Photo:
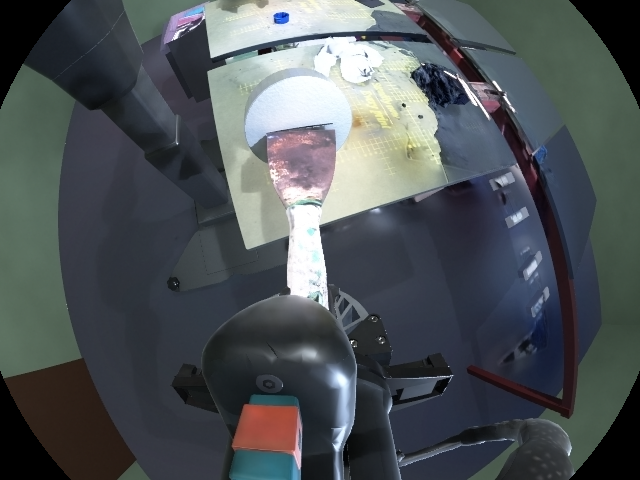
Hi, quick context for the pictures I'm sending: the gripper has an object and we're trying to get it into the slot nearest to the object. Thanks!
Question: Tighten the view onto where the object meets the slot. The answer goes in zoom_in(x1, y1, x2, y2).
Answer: zoom_in(200, 60, 470, 330)
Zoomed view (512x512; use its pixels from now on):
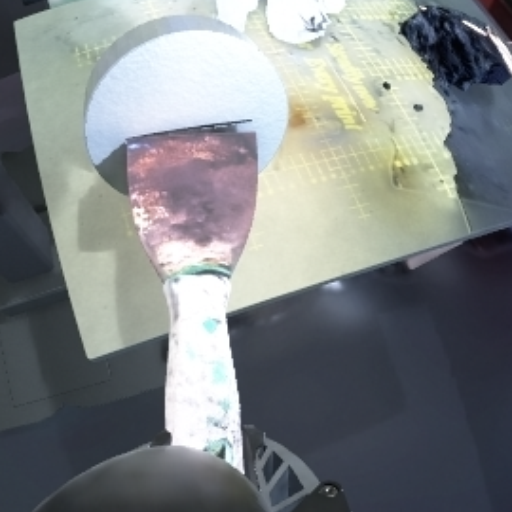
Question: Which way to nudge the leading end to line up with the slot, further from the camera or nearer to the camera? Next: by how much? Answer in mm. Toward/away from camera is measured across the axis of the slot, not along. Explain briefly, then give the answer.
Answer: Leading end at (191, 134), slot at (189, 128)
Gap along the axis ≈ 7.0 mm
Pushed straight in, it lands at (189, 128)
Its miss has a component of 0.3 px further from the camera
Scale that way ≈ 1.31 px/mm
Offset = 0.3 / 1.31 = 0.2 mm
Answer: Nearer, 0.2 mm
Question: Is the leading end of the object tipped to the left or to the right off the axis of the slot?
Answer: Right
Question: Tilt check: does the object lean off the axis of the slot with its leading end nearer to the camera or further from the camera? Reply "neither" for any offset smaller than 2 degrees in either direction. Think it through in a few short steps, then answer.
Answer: Leading end at (191, 134)
50 mm back along its center line: (193, 194)
If it were straight, that would be at (208, 179)
The difference has a component of 11.0 px further from the camera
At about 1.4 px/mm, that's 11.0 / 1.4 = 7.9 mm
Its tail end leans asin(7.9 / 50) = 9° that way, so its leading end points nearer to the camera
Answer: Nearer
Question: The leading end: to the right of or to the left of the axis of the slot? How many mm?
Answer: Left, 0.1 mm
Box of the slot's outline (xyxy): [126, 119, 251, 140]
